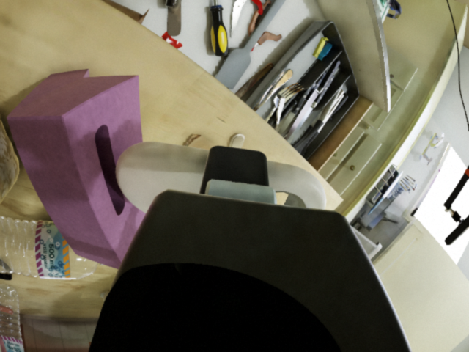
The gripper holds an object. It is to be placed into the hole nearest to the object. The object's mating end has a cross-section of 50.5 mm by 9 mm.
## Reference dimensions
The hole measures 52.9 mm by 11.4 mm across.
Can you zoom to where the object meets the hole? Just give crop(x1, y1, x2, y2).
crop(30, 100, 200, 270)
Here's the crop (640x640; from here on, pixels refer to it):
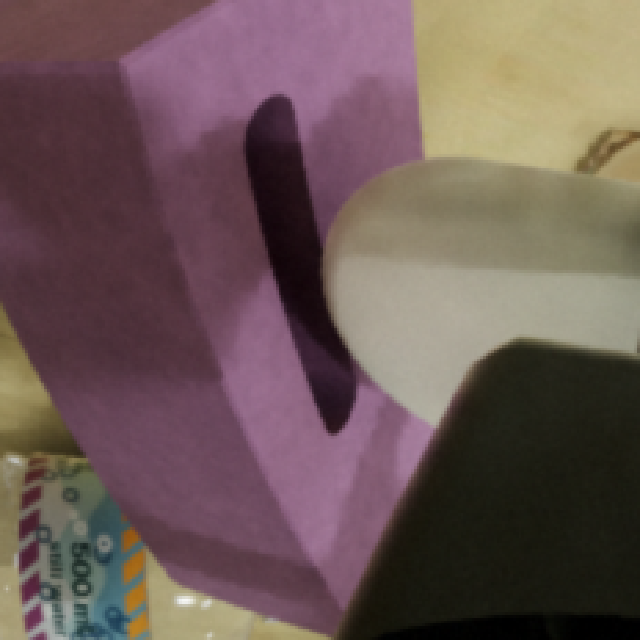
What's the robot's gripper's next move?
Tilt the object's tail end 2.8 degrees toward the top of the picture, pivoting on its leading end. Turn it 6.0 degrees clockwise, as seen from its tail end. Move the object 5.2 mm toward the viewer. Then slide it straight in.
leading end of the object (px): (332, 294)
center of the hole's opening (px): (305, 285)
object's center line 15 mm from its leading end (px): (426, 315)
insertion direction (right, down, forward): [-0.99, -0.14, -0.04]
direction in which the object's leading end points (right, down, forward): [-0.98, -0.18, 0.00]
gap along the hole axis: 1.7 mm
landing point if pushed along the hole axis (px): (322, 292)
